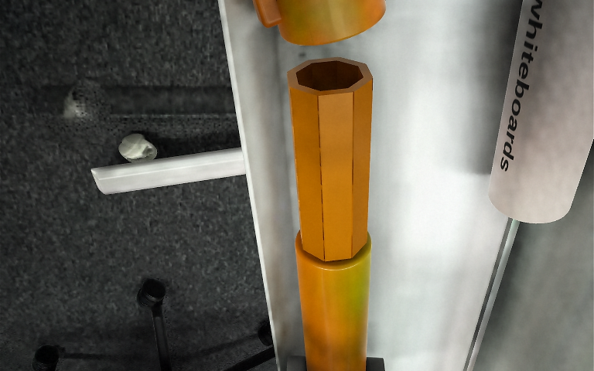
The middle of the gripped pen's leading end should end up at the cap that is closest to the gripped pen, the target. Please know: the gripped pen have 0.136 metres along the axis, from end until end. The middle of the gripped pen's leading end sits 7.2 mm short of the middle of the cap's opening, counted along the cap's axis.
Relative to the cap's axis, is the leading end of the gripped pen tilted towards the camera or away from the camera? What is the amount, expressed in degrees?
Away, 2°
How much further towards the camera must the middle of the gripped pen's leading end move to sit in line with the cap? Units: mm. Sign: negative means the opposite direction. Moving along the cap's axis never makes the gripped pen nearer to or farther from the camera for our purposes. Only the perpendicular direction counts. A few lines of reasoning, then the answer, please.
Leading end at [329, 74], cap at [332, 20]
Gap along the axis ≈ 7.2 mm
Pushed straight in, it lands at [319, 31]
Its miss has a component of 7.9 px towards the camera
Scale that way ≈ 2.64 px/mm
Offset = 7.9 / 2.64 = 3.0 mm
Answer: -3.0
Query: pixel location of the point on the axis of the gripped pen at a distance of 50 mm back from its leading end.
[334, 282]
